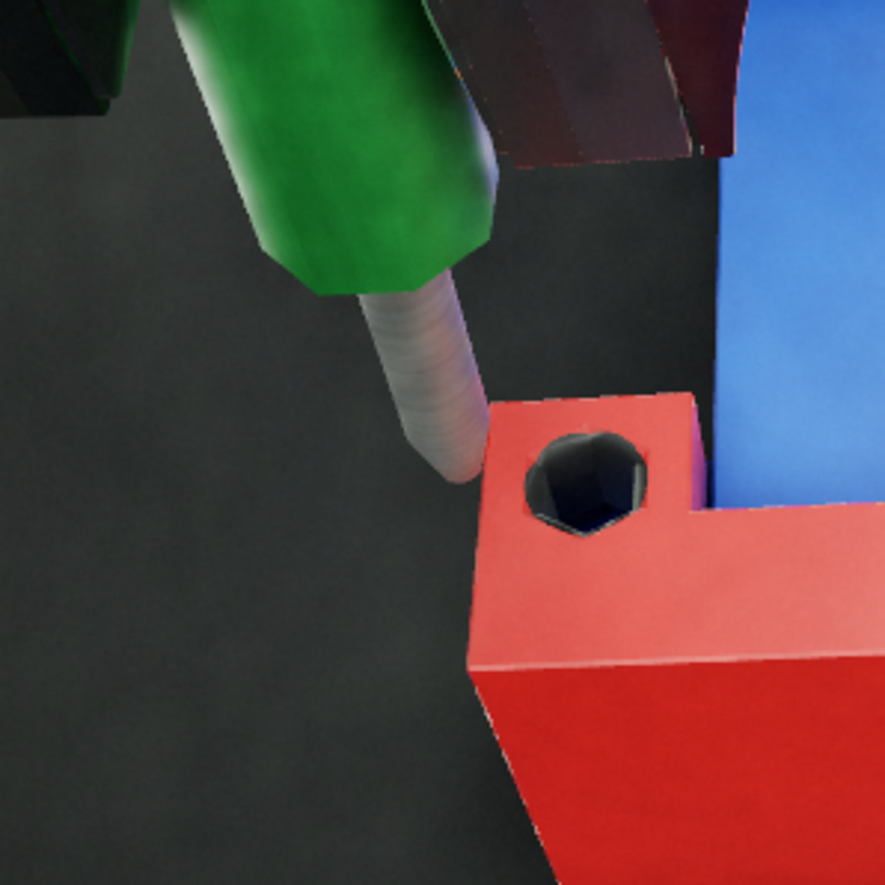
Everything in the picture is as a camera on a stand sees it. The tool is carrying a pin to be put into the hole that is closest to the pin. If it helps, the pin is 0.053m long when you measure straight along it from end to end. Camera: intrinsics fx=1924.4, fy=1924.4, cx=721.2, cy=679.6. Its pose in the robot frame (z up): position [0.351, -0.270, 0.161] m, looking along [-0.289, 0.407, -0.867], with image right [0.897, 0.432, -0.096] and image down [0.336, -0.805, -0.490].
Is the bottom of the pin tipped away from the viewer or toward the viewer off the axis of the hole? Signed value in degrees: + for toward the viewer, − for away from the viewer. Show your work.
If it were straight, the pin would be seen about 38° from end-on
It's seen about 41° from end-on
Its back end leans 41 - 38 = 3° away from the viewer, so its bottom points toward the viewer
Answer: +3

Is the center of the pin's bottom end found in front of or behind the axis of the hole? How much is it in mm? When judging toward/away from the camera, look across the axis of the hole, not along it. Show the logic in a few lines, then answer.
Bottom at (462, 469), hole at (586, 480)
Gap along the axis ≈ 6.5 mm
Pushed straight in, it lands at (480, 519)
Its miss has a component of 6.9 px toward the viewer
Scale that way ≈ 10.8 px/mm
Offset = 6.9 / 10.8 = 0.6 mm
Answer: In front, 0.6 mm

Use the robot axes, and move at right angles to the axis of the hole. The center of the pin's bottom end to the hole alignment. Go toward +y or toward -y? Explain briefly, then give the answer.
Move to the right ≈ 8.4 mm, along [0.73, 0.68, 0.00]
Move away from the viewer ≈ 0.6 mm, along [-0.68, 0.73, 0.00]
y: 8.4 × 0.68 + 0.6 × 0.73 = 6.2 mm
Answer: +y

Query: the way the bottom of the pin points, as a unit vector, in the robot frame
[0.02, -0.06, -1.00]

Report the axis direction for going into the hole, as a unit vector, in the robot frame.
[0.00, 0.00, -1.00]

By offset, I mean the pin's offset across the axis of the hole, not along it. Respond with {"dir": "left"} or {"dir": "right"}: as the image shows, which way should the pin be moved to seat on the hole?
{"dir": "right"}

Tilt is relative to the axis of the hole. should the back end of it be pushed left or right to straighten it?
left

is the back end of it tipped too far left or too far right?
right

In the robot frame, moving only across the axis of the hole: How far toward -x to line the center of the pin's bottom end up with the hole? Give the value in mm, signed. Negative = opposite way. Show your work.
Move to the right ≈ 8.4 mm, along [0.73, 0.68, 0.00]
Move away from the viewer ≈ 0.6 mm, along [-0.68, 0.73, 0.00]
x: 8.4 × 0.73 + 0.6 × -0.68 = 5.7 mm
Answer: -5.7

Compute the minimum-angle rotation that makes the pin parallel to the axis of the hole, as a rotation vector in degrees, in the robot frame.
[4, 1, 0]

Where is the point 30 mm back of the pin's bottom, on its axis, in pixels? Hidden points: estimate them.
(360, 144)

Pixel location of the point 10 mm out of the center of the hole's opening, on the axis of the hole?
(564, 397)

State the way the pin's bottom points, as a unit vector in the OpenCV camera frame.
[0.09, 0.55, 0.83]

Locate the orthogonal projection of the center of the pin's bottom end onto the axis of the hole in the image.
(572, 428)
